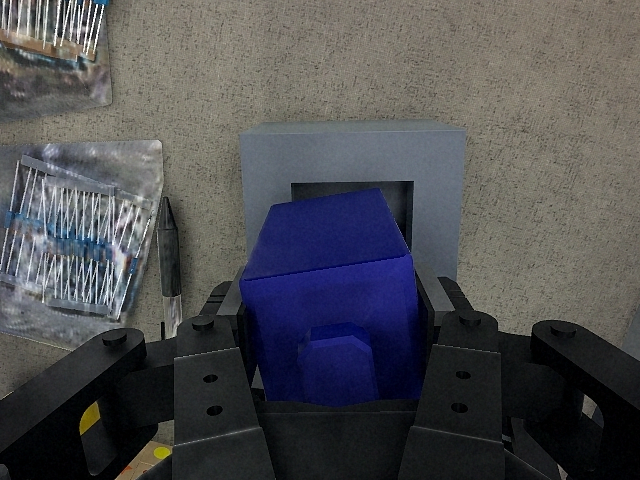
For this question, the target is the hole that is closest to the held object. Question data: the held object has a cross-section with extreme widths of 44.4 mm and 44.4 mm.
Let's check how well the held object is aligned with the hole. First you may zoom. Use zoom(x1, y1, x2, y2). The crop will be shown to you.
zoom(140, 140, 480, 480)
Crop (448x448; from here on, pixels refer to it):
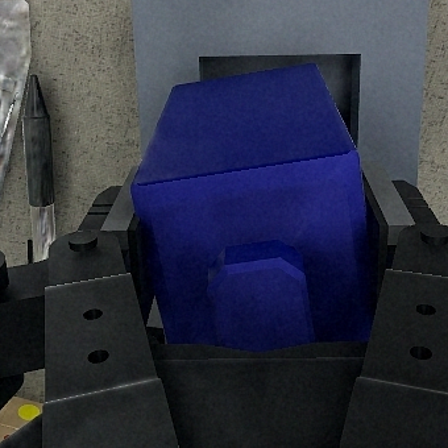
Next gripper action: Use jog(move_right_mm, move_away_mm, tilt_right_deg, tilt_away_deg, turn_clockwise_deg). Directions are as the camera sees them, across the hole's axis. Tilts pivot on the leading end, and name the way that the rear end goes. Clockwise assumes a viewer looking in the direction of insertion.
jog(8.0, -1.3, 0, -2, 8)
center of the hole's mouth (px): (279, 132)
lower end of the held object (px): (255, 141)
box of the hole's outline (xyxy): [198, 52, 361, 206]
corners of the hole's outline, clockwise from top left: (198, 55), (361, 52), (356, 204), (204, 206)
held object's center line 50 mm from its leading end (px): (258, 210)
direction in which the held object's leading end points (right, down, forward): [0.01, -0.32, 0.95]
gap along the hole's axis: 2 mm
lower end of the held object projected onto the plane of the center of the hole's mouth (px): (255, 139)
